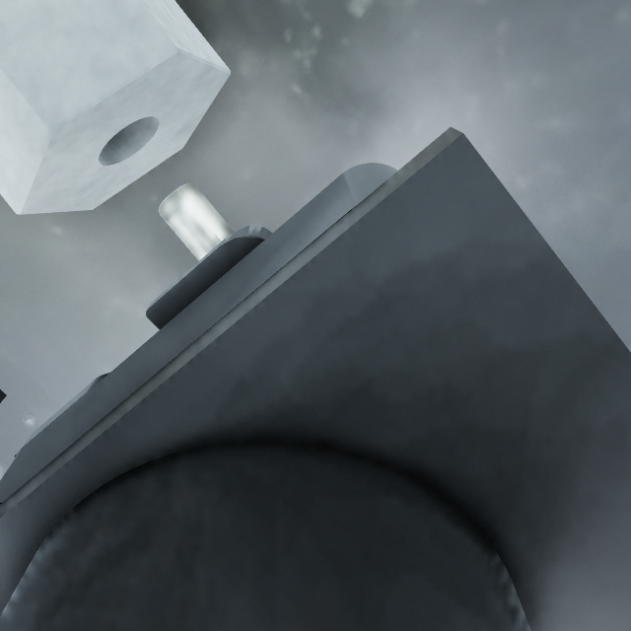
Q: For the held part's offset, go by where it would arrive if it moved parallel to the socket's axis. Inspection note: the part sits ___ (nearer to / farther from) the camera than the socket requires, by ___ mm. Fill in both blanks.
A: Farther from, 5.2 mm

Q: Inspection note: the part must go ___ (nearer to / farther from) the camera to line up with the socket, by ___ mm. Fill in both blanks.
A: Nearer to, 5.2 mm

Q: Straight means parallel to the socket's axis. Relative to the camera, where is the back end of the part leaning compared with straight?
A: Away from the camera

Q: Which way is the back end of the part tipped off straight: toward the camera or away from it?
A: The back end is tipped away from the camera.
